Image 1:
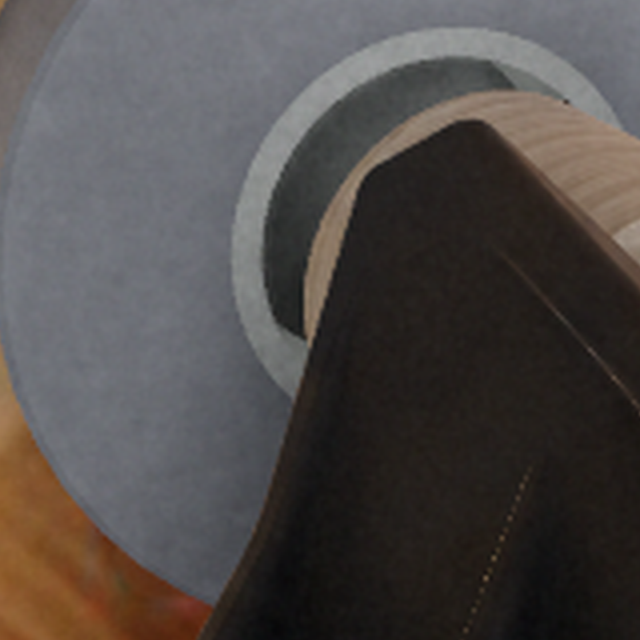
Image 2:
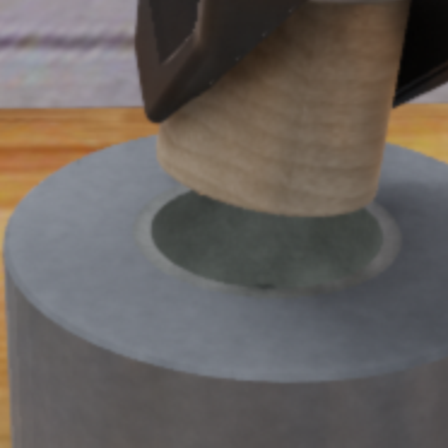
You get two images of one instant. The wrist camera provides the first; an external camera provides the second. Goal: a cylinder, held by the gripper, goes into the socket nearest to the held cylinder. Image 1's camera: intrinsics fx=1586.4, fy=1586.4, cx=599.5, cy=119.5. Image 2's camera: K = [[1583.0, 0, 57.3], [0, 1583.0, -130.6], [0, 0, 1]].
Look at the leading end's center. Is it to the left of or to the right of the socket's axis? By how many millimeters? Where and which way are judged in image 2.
0.2 mm left

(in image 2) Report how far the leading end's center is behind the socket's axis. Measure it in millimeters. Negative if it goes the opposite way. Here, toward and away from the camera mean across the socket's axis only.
-0.4

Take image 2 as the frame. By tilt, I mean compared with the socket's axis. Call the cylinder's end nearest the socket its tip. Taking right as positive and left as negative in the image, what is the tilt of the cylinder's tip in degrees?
-9°

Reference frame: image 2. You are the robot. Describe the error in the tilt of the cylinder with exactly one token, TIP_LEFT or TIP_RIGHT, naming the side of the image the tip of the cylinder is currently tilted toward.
TIP_LEFT

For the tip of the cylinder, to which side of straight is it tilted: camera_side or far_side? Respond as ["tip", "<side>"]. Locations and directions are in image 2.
["tip", "camera_side"]

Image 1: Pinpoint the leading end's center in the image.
(480, 271)

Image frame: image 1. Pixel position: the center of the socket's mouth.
(448, 241)

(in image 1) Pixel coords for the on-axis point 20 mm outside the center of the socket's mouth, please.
(534, 310)

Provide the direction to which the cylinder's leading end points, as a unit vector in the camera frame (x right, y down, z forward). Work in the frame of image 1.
[-0.53, -0.26, 0.81]

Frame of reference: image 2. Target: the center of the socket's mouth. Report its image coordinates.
(265, 230)

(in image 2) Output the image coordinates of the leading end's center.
(264, 170)

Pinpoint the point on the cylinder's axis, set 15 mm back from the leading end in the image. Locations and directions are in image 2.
(281, 67)

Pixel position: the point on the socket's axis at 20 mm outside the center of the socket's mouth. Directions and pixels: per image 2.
(266, 96)

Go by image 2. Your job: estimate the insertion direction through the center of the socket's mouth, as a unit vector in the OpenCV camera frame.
[0.03, 0.97, 0.25]

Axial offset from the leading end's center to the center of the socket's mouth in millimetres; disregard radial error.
9.2 mm

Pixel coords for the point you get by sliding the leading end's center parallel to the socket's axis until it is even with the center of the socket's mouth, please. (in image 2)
(264, 231)

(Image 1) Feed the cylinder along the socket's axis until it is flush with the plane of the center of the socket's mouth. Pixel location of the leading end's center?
(443, 242)
